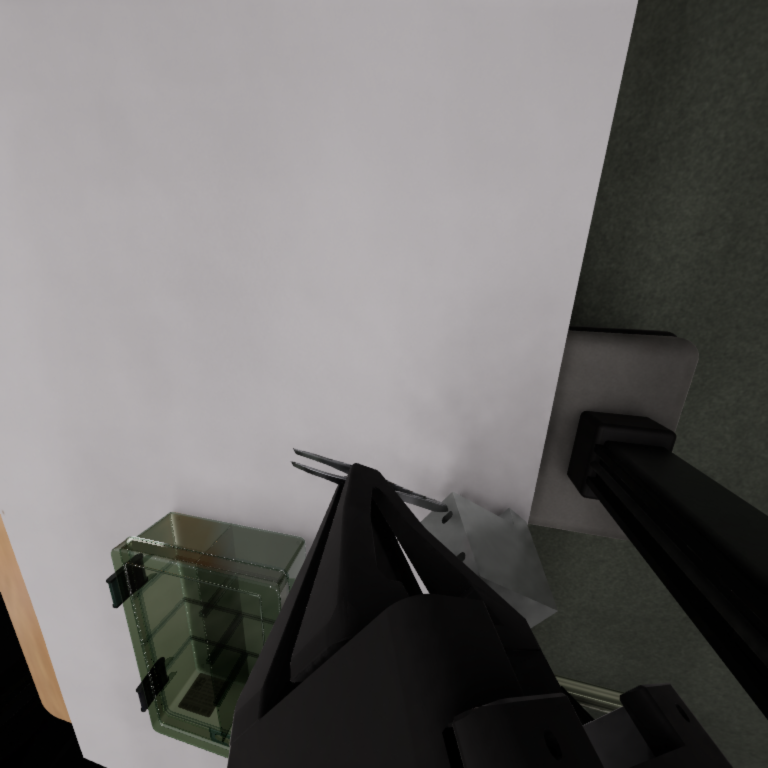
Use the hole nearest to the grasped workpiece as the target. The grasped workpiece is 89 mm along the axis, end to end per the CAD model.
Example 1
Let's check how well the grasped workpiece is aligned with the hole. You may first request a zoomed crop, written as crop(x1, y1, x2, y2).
crop(380, 460, 480, 560)
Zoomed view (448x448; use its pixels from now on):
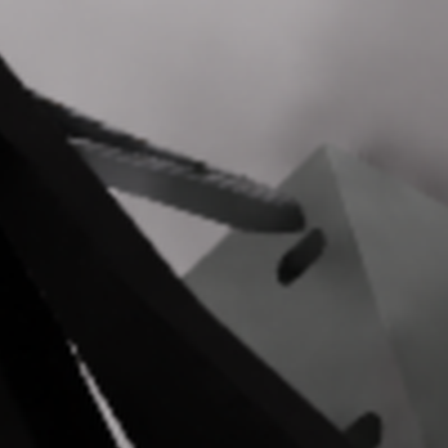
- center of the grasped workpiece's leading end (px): (301, 224)
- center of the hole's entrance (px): (300, 257)
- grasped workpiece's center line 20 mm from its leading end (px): (174, 180)
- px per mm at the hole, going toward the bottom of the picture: 9.0
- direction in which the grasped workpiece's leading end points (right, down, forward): [0.80, 0.42, 0.42]
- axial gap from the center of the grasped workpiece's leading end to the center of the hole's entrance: 1.0 mm
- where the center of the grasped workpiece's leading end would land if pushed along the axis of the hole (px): (307, 227)
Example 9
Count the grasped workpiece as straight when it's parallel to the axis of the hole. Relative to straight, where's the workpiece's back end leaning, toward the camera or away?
It's leaning toward the camera.
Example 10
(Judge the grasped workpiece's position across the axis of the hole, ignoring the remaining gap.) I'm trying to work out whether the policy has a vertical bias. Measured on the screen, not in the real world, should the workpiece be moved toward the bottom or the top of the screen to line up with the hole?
Bottom
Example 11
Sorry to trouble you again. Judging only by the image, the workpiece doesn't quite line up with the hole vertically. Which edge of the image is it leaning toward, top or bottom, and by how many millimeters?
Top, 3.4 mm
